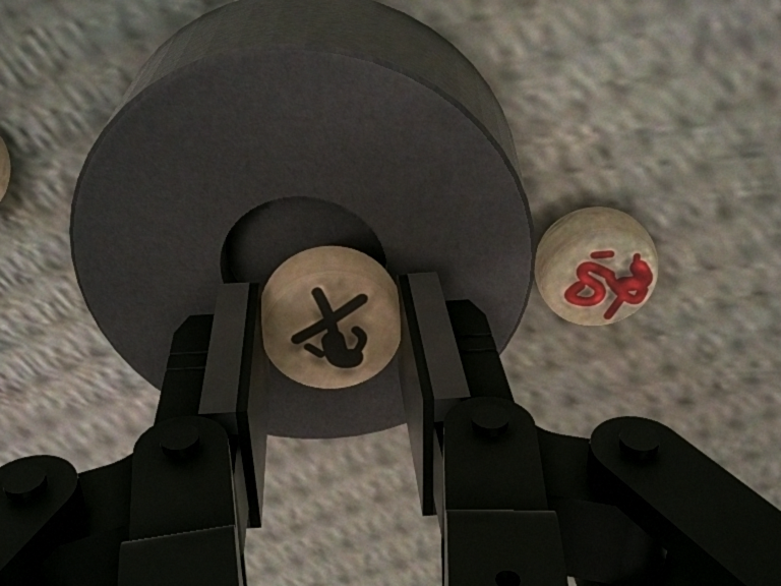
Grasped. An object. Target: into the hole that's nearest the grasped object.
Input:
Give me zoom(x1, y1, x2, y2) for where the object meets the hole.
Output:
zoom(140, 30, 570, 460)
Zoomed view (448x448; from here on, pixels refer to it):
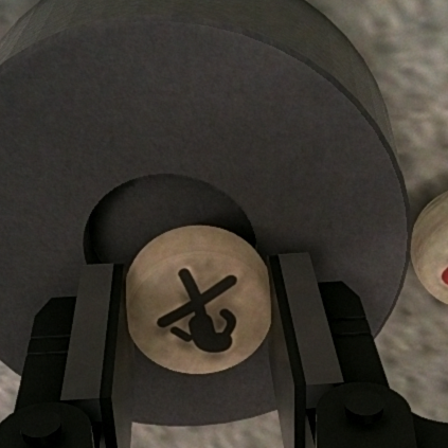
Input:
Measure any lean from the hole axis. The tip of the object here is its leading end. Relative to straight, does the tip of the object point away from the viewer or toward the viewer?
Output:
away
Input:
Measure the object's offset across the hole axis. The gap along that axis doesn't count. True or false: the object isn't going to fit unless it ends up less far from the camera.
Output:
True
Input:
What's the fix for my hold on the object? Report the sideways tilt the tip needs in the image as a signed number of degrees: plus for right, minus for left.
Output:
5°
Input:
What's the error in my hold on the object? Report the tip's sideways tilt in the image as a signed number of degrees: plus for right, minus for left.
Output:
-5°
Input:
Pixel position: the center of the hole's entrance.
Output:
(170, 250)
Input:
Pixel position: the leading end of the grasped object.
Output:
(197, 283)
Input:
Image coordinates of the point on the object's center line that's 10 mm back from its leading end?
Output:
(199, 316)
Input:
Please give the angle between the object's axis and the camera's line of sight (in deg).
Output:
32°
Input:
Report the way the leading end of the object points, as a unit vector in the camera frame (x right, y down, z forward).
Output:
[-0.08, -0.52, 0.85]
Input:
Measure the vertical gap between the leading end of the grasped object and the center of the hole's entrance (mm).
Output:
4.1 mm
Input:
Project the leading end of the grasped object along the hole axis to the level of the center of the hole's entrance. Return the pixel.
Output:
(199, 269)
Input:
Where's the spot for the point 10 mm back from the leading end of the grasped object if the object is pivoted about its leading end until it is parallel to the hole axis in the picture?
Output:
(194, 318)
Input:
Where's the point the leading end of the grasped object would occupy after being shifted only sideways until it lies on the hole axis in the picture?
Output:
(168, 264)
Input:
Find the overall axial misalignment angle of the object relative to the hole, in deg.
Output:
6°
